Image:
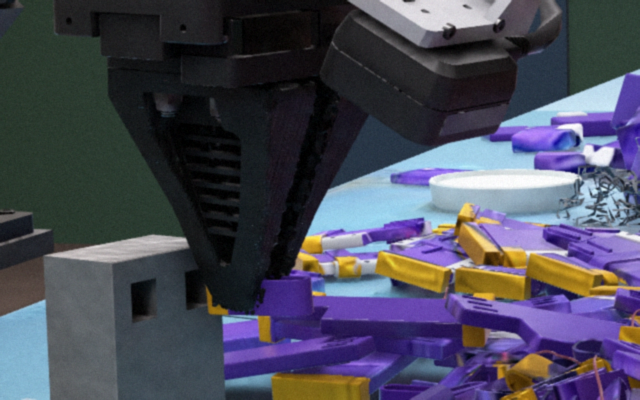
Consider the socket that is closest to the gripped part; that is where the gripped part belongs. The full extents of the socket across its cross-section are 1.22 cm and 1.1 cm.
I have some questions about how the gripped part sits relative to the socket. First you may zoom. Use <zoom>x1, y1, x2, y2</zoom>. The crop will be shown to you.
<zoom>160, 240, 320, 400</zoom>
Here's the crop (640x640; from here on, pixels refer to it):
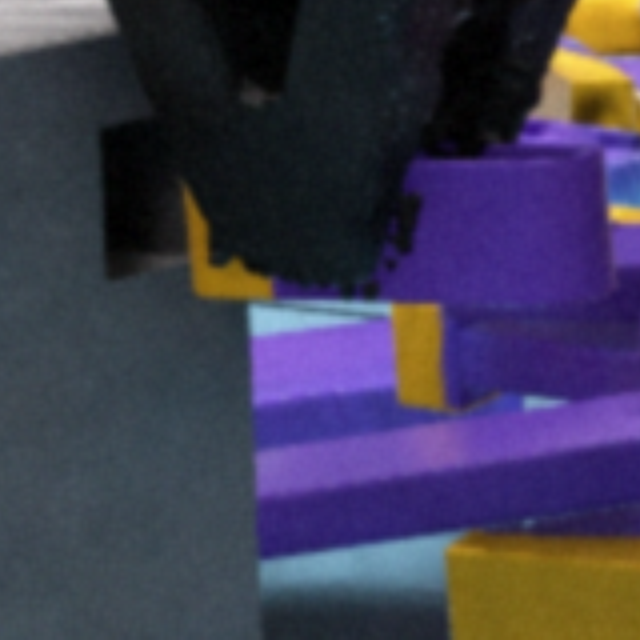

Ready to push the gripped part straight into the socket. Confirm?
Not yet. Tilt the gripped part's tail end 4 deg toward the bottom of the picture, pivoting on its leading end. Shift the gripped part 1.3 mm toward the top of the picture and 2.7 mm toward the viewer. Then guide it straight in.

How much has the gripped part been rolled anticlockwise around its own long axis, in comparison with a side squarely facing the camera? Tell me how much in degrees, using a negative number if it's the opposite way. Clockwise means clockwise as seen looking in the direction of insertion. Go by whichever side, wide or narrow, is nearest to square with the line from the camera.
11

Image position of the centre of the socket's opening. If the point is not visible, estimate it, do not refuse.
(150, 194)

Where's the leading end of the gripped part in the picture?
(203, 217)

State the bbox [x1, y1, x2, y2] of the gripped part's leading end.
[166, 141, 239, 294]

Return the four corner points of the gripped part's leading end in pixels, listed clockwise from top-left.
(166, 155), (225, 141), (239, 278), (180, 294)

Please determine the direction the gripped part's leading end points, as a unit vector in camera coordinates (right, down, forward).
[-0.77, 0.01, 0.64]

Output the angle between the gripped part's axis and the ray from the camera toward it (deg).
47 deg

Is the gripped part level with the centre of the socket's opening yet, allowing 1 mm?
no

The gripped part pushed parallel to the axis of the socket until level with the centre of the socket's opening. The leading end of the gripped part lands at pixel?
(171, 213)

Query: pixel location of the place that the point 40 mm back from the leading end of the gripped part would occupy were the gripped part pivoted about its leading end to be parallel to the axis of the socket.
(597, 263)
